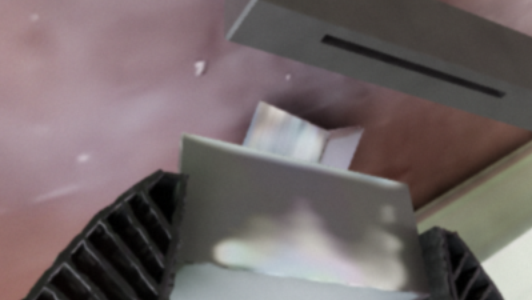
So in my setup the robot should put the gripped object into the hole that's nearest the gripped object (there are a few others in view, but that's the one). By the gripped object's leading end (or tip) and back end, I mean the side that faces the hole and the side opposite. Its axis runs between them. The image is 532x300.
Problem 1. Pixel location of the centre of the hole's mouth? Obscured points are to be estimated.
(420, 69)
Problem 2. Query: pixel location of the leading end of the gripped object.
(303, 161)
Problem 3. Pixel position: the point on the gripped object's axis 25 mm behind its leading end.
(312, 275)
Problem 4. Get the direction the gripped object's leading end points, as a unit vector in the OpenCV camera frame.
[-0.08, -0.74, 0.67]
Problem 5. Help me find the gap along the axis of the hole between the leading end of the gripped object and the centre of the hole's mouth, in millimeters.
24 mm
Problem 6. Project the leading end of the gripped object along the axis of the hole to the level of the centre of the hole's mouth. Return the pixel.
(295, 75)
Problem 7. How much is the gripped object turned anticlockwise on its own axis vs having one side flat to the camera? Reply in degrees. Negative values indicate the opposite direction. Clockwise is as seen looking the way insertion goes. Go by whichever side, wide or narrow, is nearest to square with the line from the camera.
-32
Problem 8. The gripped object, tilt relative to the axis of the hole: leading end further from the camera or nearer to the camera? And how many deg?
further, 1 deg
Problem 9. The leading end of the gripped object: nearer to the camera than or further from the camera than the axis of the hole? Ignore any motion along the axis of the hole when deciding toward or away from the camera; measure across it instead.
nearer
